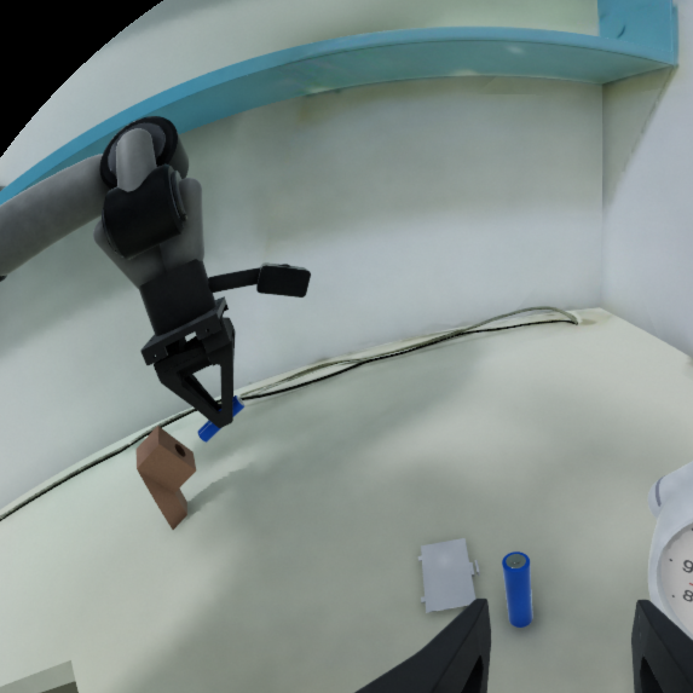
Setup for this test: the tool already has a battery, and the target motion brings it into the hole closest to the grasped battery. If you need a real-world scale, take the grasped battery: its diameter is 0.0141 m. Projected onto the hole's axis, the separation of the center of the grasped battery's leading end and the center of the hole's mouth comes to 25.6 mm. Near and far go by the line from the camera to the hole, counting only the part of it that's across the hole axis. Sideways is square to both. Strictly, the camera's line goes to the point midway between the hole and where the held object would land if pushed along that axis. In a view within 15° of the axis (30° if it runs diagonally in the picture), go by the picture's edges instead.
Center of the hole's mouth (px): (180,450)
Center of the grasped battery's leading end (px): (201,437)
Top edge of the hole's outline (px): (175,444)
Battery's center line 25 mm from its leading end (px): (220,418)
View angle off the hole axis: 67 deg
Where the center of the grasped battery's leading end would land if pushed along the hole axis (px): (183,455)

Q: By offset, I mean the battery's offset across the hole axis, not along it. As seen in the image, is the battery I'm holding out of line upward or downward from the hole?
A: downward

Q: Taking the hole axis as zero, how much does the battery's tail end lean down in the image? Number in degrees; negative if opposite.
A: -1
